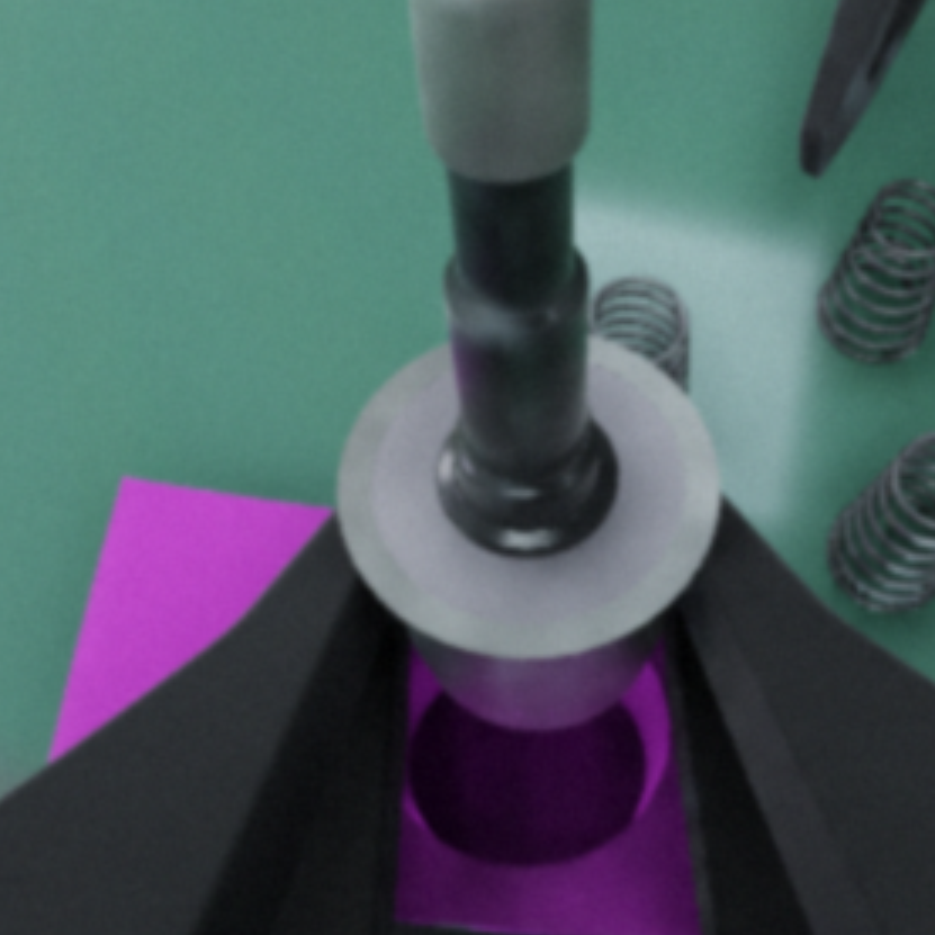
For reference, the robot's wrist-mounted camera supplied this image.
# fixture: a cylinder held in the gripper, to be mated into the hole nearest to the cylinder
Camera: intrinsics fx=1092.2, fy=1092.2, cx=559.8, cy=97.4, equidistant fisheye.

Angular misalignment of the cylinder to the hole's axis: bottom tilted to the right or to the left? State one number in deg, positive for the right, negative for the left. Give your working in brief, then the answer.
Bottom at (537, 622)
50 mm back along its center line: (520, 355)
If it were straight, that would be at (535, 408)
The difference has a component of 16.5 px to the left
At about 15.26 px/mm, that's 16.5 / 15.26 = 1.1 mm
Its top leans asin(1.1 / 50) = 1° that way, so its bottom points to the right
Answer: +1
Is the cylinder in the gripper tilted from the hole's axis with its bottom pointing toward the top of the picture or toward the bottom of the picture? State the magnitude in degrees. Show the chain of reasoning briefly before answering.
Bottom at (537, 622)
50 mm back along its center line: (520, 355)
If it were straight, that would be at (535, 408)
The difference has a component of 54.0 px toward the top of the picture
At about 13.24 px/mm, that's 54.0 / 13.24 = 4.1 mm
Its top leans asin(4.1 / 50) = 5° that way, so its bottom points toward the bottom of the picture
Answer: Down, 5°
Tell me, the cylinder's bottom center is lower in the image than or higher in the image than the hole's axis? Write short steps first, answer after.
Bottom at (537, 622), hole at (524, 728)
Gap along the axis ≈ 2.0 mm
Pushed straight in, it lands at (537, 627)
Its miss has a component of 101.0 px toward the top of the picture
Scale that way ≈ 8.97 px/mm
Offset = 101.0 / 8.97 = 11.3 mm
Answer: Higher
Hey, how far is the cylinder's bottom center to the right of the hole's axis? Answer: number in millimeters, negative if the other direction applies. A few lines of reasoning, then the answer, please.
Bottom at (537, 622), hole at (524, 728)
Gap along the axis ≈ 2.0 mm
Pushed straight in, it lands at (537, 627)
Its miss has a component of 11.9 px to the right
Scale that way ≈ 9.66 px/mm
Offset = 11.9 / 9.66 = 1.2 mm
Answer: +1.2
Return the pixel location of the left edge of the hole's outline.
(379, 722)
